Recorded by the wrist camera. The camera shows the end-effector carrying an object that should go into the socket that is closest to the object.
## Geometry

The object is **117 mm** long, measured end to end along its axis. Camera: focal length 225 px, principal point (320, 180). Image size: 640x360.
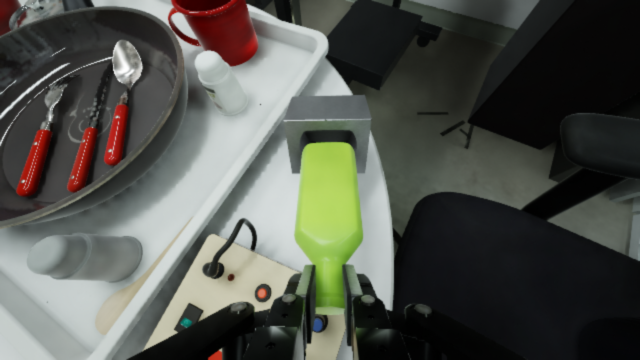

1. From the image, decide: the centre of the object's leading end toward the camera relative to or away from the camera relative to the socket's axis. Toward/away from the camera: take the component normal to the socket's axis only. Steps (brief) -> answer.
Leading end at (328, 155), socket at (327, 147)
Gap along the axis ≈ 4.1 mm
Pushed straight in, it lands at (328, 152)
Its miss has a component of 5.3 px away from the camera
Scale that way ≈ 0.97 px/mm
Offset = 5.3 / 0.97 = 5.5 mm
Answer: away
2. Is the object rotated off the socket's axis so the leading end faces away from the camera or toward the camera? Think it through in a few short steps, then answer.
If it were straight, the object would be seen about 35° from end-on
It's seen about 43° from end-on
Its back end leans 43 - 35 = 8° away from the camera, so its leading end points toward the camera
Answer: toward
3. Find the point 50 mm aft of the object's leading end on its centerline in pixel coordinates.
(328, 203)
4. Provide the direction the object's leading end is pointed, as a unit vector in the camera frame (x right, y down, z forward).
[0.02, -0.76, 0.65]
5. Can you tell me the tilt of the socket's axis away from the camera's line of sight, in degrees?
33 degrees
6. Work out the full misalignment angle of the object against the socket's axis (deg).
8 degrees
